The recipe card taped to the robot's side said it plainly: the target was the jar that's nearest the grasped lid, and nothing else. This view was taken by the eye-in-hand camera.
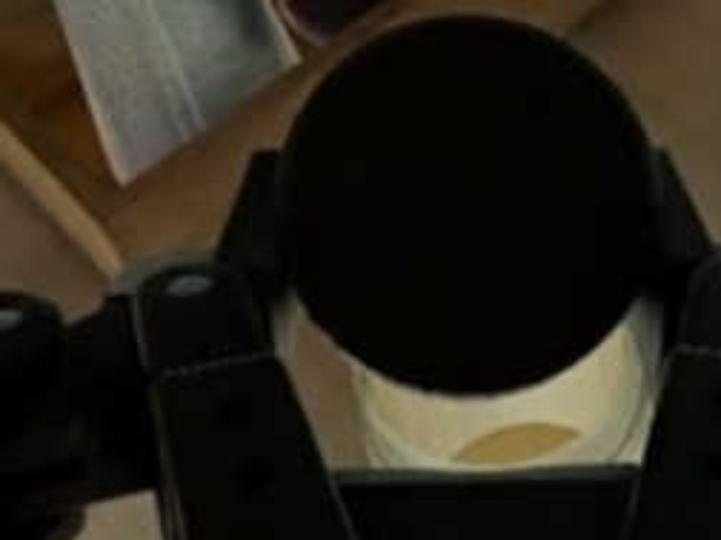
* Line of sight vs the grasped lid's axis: 11 degrees
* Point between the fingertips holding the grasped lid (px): (461, 202)
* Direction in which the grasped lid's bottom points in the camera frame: [-0.08, 0.30, 0.95]
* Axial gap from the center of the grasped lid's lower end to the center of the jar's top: 33.3 mm
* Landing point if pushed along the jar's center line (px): (493, 338)
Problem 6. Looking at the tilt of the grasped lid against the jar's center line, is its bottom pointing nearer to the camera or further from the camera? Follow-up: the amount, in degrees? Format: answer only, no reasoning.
Further, 28 degrees
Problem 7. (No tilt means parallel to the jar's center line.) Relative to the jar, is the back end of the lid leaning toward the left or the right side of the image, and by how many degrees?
Toward the right side, 5 degrees
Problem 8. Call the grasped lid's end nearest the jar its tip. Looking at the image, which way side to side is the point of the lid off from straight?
Left
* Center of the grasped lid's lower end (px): (466, 211)
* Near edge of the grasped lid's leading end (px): (497, 399)
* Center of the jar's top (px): (493, 340)
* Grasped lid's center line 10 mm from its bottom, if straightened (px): (456, 165)
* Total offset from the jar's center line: 0.2 mm
